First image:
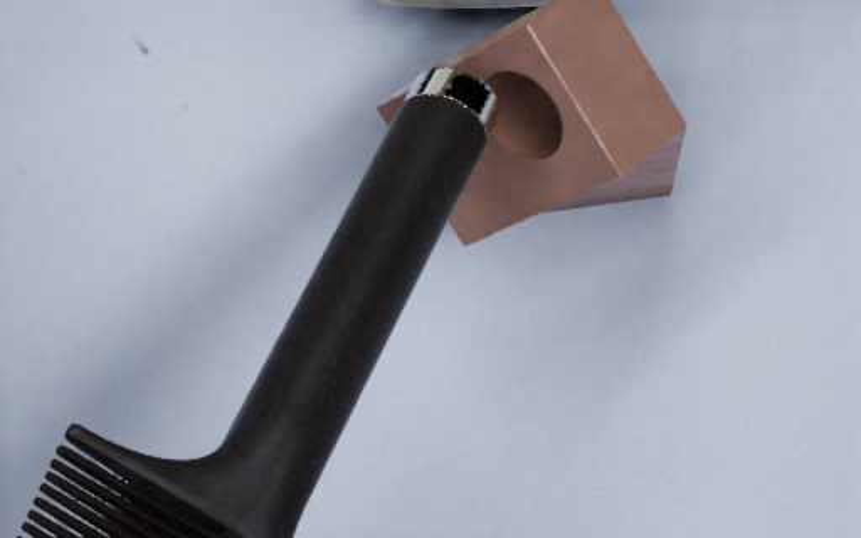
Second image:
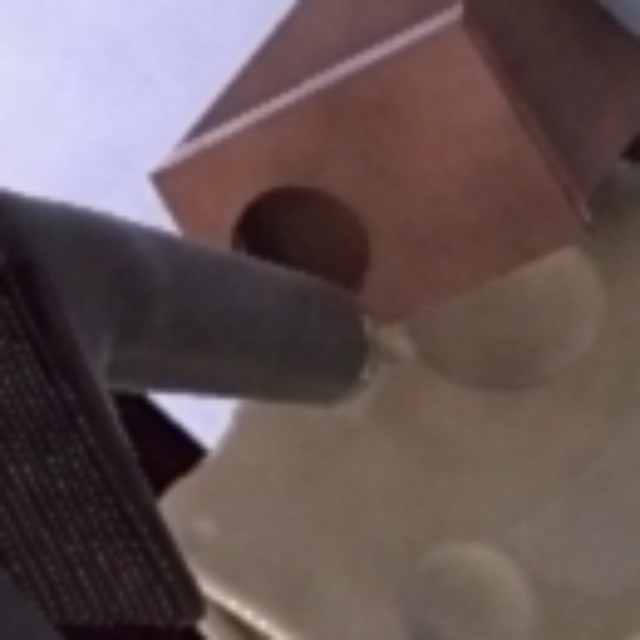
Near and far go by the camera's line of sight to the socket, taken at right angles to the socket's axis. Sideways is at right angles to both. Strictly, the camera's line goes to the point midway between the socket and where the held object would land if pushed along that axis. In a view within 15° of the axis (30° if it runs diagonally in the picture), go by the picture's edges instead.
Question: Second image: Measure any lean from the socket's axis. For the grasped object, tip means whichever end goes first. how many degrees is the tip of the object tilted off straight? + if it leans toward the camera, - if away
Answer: -12°
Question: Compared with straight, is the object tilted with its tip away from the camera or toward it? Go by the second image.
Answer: It's tilted with its tip away from the camera.
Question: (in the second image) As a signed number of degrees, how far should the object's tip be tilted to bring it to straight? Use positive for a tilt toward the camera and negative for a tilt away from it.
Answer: +12°
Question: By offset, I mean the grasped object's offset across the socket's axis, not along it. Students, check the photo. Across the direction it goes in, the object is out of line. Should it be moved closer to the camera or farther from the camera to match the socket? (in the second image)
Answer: Closer
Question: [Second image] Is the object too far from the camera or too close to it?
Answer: Too far from the camera, by 8.7 mm.
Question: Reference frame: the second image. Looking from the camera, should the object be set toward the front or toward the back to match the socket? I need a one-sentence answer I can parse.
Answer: It should be set toward the front.
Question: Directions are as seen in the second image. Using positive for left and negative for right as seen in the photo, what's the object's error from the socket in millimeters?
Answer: -7.5 mm
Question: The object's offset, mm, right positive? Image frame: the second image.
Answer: 7.5 mm
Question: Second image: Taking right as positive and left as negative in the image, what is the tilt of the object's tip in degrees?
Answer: 17°
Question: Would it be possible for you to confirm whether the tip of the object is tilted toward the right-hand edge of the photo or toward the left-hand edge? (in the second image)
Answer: It is tilted toward the right-hand edge.
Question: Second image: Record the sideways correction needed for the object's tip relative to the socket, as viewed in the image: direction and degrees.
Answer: Left, 17°
